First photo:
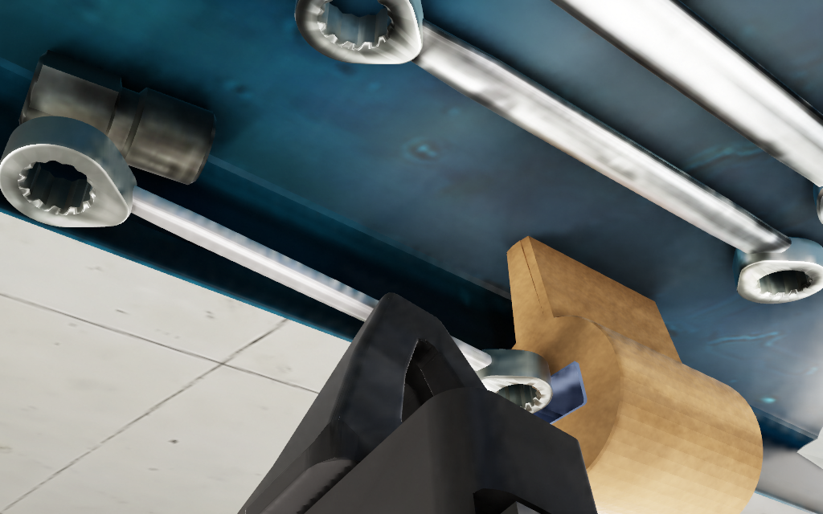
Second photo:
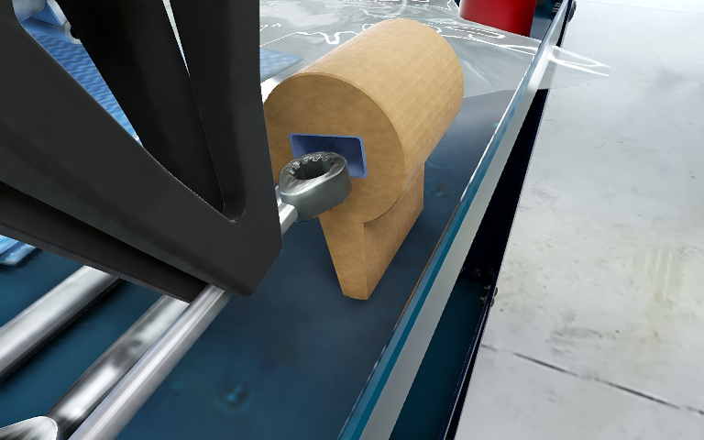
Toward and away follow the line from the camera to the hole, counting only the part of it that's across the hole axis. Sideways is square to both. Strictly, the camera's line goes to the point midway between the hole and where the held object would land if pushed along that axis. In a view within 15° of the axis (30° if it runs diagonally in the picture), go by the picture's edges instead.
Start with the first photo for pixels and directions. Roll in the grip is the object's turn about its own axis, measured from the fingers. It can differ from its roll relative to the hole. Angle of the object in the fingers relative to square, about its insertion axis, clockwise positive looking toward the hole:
+8°
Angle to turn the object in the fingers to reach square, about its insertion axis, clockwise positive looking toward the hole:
-8°
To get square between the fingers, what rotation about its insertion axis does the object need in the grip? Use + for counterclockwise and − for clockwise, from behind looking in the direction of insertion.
8°
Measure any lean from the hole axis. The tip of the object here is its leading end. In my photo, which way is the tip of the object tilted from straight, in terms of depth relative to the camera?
Toward the camera
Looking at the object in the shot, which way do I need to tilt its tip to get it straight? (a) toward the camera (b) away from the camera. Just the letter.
b
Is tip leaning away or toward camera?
toward
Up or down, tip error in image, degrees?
Down 3°
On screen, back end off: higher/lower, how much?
Higher, 3°
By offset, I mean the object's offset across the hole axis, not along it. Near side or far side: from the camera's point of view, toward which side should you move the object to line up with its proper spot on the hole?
Near side
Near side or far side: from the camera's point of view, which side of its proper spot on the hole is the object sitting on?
Far side
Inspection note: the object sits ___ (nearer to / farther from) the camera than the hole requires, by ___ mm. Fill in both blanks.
Farther from, 2 mm
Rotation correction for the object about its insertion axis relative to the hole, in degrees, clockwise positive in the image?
+2
